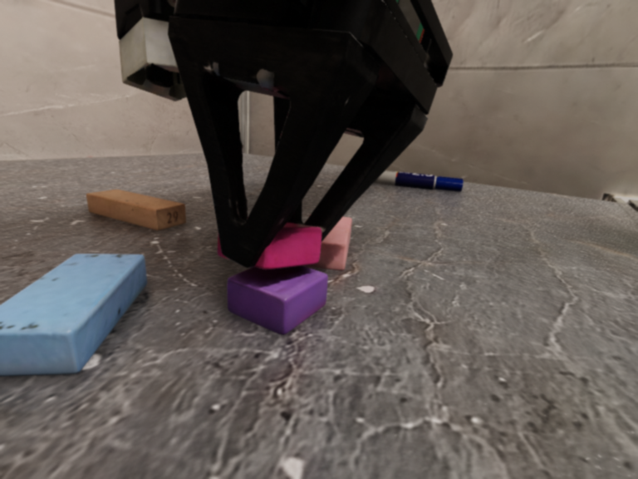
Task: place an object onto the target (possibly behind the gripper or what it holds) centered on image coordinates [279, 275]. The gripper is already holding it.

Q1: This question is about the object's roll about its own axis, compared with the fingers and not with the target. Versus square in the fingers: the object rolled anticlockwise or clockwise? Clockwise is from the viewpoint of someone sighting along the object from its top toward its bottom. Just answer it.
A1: Clockwise

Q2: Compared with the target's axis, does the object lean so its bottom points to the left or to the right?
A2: Left

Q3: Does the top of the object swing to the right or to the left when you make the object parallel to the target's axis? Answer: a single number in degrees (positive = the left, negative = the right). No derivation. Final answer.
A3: 3
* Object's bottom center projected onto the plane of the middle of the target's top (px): (268, 270)
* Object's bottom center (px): (268, 260)
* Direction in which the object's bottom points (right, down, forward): [-0.09, 0.99, 0.11]

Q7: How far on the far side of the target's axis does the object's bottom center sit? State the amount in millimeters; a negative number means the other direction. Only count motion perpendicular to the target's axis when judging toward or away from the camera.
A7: 4

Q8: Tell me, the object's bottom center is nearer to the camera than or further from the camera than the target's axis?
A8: Further

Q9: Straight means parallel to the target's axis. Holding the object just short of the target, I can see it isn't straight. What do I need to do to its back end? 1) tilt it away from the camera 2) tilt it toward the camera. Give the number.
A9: 2

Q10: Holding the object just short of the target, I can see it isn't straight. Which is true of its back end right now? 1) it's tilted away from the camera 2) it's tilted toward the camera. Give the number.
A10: 1
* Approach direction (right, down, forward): [-0.07, 0.95, 0.31]

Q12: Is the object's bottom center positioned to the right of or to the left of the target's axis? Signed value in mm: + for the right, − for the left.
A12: -5
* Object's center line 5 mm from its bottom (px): (269, 248)
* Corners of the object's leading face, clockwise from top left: (215, 256), (271, 252), (320, 264), (264, 270)

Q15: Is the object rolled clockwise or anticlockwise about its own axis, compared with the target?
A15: Clockwise
